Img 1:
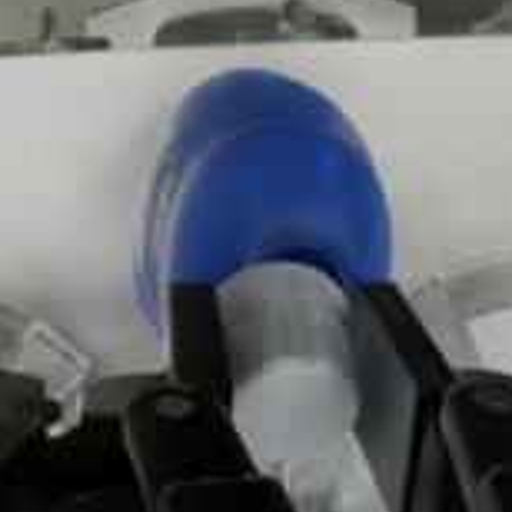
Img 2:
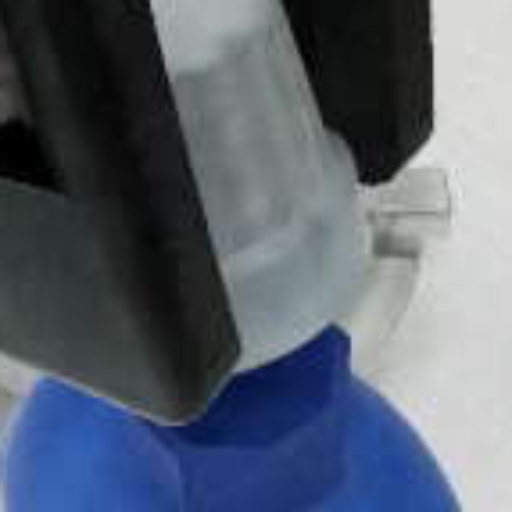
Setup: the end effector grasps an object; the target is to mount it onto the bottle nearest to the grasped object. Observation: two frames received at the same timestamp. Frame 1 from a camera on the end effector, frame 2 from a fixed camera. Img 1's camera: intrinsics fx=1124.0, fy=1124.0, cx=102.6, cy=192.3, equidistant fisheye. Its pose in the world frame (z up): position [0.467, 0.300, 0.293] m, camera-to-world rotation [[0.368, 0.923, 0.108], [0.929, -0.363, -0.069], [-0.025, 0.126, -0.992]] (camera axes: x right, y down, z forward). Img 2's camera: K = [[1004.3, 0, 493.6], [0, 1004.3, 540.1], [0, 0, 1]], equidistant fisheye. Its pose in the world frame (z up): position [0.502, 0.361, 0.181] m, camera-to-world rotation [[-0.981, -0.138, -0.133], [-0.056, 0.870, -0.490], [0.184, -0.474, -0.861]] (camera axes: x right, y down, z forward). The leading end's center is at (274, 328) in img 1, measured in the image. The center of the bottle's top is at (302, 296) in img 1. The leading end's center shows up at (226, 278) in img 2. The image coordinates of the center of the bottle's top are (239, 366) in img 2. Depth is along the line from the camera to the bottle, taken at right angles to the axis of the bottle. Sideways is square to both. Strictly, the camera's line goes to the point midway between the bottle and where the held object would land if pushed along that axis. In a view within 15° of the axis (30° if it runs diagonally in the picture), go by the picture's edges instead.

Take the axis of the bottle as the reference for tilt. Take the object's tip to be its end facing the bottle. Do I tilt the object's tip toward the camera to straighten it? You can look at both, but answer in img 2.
No.

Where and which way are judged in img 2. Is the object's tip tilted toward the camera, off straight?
Yes.

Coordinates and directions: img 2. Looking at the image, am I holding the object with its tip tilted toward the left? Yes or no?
No

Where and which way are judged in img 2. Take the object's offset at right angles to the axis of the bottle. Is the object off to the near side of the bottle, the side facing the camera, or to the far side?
far
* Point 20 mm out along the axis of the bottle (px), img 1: (322, 326)
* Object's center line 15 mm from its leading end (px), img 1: (287, 380)
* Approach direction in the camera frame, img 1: [0.03, -0.13, 0.99]
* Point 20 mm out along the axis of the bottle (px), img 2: (235, 180)
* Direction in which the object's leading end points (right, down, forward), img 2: [0.09, 0.57, 0.82]
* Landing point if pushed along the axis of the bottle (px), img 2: (227, 306)
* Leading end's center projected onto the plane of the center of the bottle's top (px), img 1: (271, 323)
